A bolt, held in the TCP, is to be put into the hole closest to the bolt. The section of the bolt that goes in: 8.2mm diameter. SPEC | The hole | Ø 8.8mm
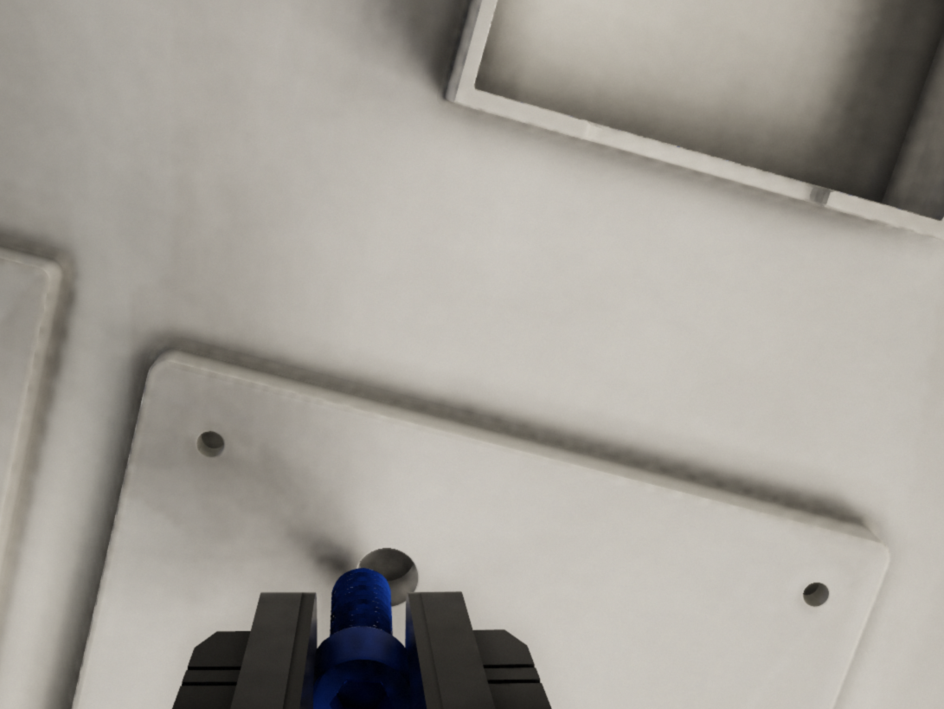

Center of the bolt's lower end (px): (361, 593)
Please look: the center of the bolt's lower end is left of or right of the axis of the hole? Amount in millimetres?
Left, 3.5 mm
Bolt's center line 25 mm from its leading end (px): (361, 691)
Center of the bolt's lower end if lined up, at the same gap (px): (386, 593)
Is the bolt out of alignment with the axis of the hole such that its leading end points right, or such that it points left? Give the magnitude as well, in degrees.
Left, 0.9°
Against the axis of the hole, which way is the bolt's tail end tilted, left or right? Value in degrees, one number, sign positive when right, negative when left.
0.9
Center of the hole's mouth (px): (386, 577)
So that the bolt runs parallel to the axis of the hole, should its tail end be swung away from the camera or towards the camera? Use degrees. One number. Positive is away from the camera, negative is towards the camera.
-4.2
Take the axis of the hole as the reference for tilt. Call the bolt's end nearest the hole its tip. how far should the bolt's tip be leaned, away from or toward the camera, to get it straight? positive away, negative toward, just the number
+4.2°
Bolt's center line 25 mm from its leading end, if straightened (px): (358, 677)
